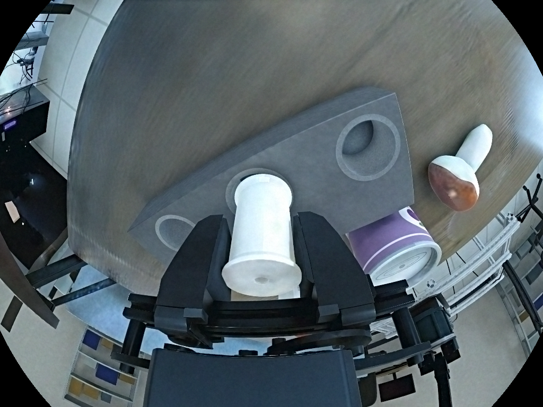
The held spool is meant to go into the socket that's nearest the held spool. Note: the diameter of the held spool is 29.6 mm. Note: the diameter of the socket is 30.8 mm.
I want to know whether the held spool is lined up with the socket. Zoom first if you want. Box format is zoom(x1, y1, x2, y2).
zoom(160, 110, 380, 330)
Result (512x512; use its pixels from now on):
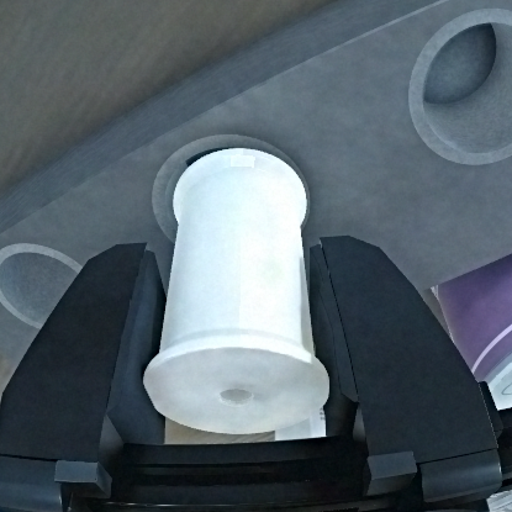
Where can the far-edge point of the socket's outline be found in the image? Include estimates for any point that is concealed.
[226, 256]
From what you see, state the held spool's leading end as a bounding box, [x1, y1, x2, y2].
[174, 147, 305, 250]
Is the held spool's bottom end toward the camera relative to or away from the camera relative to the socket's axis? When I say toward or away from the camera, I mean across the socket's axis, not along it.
toward
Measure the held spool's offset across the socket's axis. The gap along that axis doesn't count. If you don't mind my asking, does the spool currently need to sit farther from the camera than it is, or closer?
farther
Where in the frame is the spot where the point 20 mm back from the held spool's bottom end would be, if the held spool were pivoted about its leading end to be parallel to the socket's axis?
[235, 262]
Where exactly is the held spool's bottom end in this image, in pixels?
[239, 203]
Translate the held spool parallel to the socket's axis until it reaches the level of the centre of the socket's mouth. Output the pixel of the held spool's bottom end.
[240, 196]
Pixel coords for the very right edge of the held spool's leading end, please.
[305, 207]
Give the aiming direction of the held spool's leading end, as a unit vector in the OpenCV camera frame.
[-0.02, -0.65, 0.76]
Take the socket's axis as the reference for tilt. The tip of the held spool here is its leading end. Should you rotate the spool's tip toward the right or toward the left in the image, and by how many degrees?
Toward the right, 1.7°
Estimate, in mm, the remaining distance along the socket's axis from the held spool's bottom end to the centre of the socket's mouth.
3.0 mm
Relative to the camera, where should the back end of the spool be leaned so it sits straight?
Toward the camera
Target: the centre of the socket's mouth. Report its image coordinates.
[230, 206]
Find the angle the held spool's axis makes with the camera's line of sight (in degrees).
39.1 deg
